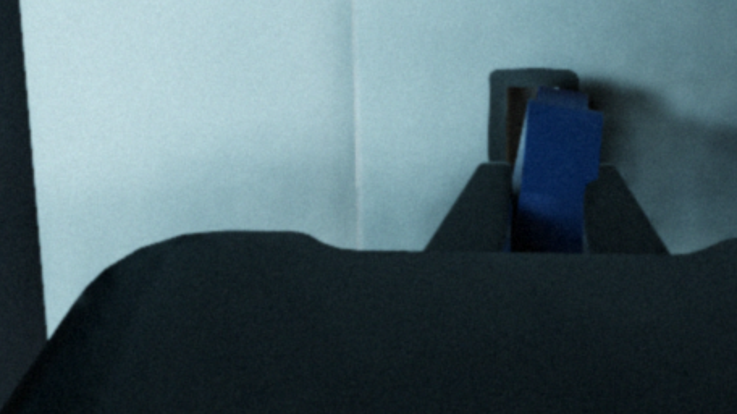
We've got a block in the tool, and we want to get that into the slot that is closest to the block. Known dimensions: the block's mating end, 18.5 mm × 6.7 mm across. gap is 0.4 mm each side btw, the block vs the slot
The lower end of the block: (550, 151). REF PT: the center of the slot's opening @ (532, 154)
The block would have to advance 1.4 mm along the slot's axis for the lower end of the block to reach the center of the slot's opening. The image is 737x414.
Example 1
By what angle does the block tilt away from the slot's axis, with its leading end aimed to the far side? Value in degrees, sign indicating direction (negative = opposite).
-5

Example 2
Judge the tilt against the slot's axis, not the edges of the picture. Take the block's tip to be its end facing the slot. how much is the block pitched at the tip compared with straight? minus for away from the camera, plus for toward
+5°

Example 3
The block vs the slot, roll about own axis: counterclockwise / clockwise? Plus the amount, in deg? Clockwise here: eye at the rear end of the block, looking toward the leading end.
11° clockwise

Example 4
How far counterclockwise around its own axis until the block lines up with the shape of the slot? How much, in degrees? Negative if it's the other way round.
+11

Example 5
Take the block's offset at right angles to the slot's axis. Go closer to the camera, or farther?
Farther.

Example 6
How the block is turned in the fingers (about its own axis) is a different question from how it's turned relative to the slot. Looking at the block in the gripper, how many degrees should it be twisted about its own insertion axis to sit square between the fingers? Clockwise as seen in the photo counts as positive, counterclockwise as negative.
-11°

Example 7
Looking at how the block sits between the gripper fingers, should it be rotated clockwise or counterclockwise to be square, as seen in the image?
Counterclockwise
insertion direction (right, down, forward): [0.11, -0.25, 0.96]
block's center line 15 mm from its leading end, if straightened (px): (548, 186)
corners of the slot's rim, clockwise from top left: (506, 85), (560, 86), (559, 221), (505, 220)
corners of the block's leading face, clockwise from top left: (538, 84), (587, 93), (560, 216), (513, 207)
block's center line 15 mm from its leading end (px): (550, 197)
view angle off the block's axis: 23°
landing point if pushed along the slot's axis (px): (550, 148)

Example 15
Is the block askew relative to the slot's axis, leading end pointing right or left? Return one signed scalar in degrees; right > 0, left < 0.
-1
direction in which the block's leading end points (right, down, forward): [0.09, -0.34, 0.94]
